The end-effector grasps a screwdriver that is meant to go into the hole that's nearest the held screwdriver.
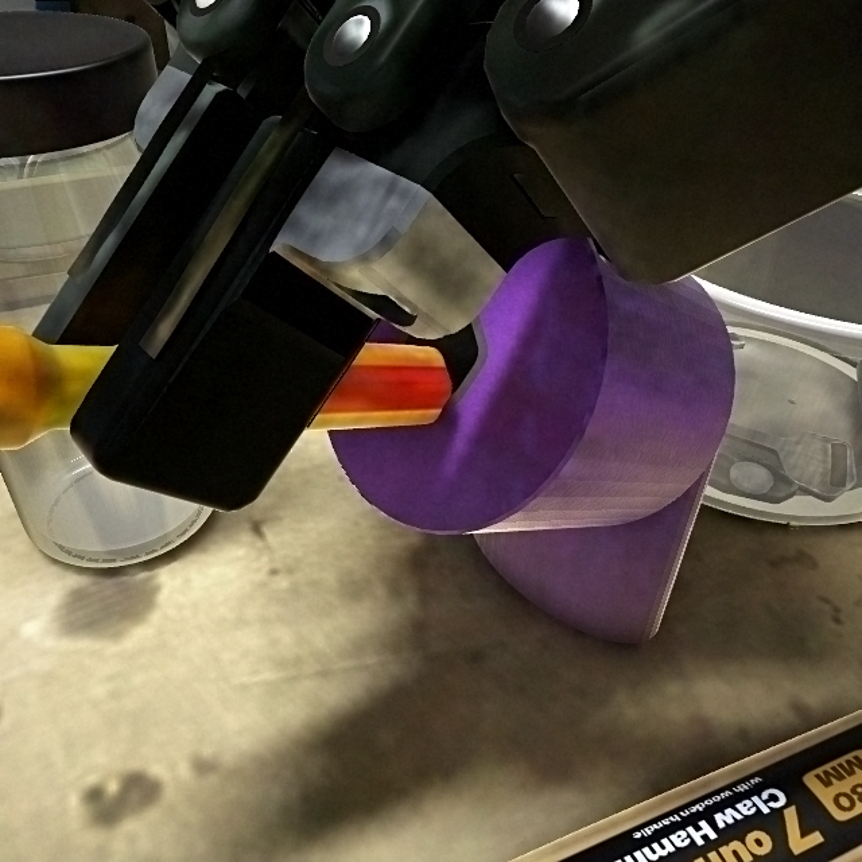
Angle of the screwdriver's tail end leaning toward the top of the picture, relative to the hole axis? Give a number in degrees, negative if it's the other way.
-7

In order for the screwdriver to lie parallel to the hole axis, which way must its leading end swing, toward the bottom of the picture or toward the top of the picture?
down

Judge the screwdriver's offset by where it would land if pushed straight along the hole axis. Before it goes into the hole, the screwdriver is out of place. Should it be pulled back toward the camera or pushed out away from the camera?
Pushed out

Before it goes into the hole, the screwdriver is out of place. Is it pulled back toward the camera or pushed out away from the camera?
Pulled back

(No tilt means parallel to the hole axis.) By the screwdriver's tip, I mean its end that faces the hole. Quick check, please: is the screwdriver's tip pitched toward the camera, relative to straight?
Yes

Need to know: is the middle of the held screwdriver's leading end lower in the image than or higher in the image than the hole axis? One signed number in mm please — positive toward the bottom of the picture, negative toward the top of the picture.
5.2

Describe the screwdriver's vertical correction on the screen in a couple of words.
Move it up

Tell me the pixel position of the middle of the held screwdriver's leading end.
(425, 384)

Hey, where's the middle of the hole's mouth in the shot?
(439, 350)

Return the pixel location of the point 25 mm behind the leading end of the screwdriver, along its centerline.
(284, 385)

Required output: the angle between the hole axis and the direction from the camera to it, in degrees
41°

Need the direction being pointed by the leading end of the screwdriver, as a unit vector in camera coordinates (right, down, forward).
[0.68, -0.05, 0.73]

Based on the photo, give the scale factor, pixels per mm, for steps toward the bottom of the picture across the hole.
6.7

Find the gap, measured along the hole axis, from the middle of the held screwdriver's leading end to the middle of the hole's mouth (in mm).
3.5 mm

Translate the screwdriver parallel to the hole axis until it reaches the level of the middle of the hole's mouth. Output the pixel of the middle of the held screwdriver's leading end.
(441, 386)

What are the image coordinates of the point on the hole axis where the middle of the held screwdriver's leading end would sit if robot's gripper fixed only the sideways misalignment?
(424, 347)
